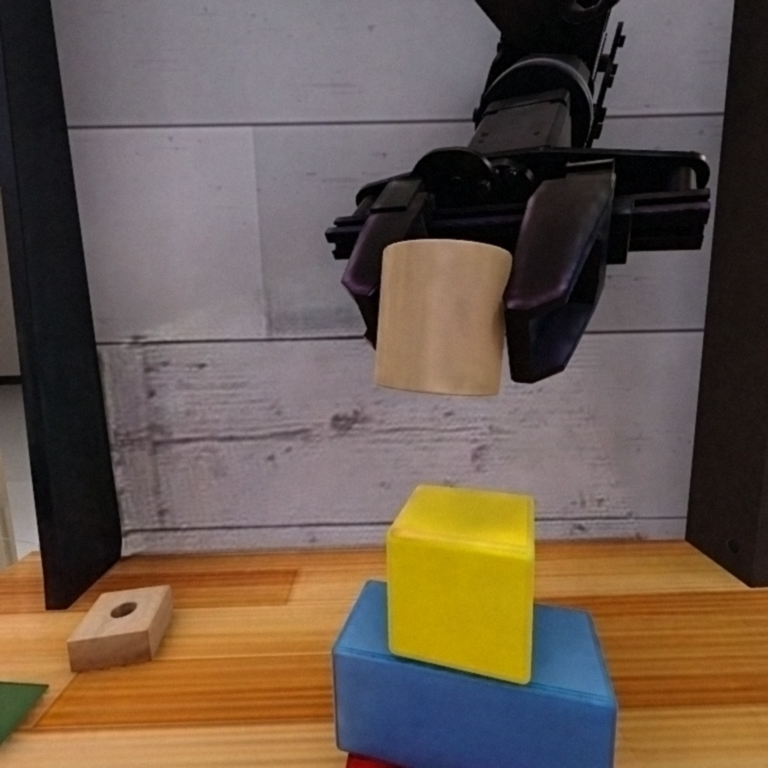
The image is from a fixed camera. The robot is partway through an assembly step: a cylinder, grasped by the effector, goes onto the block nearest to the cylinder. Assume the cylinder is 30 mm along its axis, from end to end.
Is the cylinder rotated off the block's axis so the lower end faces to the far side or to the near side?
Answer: near side
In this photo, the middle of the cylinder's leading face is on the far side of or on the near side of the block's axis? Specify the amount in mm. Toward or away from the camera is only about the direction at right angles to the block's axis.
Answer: far side, 2.1 mm
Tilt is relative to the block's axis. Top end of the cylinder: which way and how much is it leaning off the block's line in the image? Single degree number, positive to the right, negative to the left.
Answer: 5°
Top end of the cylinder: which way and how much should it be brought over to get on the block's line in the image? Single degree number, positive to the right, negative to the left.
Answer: -5°
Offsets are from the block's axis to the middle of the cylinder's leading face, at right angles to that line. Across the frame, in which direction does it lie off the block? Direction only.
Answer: left
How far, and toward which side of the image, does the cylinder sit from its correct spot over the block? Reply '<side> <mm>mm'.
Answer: left 6.9mm
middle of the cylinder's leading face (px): (435, 388)
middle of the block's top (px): (465, 510)
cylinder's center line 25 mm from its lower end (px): (444, 276)
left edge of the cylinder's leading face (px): (374, 382)
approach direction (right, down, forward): [0.02, 0.99, 0.16]
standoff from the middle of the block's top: 28.4 mm
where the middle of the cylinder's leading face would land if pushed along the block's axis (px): (435, 505)
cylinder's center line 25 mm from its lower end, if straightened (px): (434, 275)
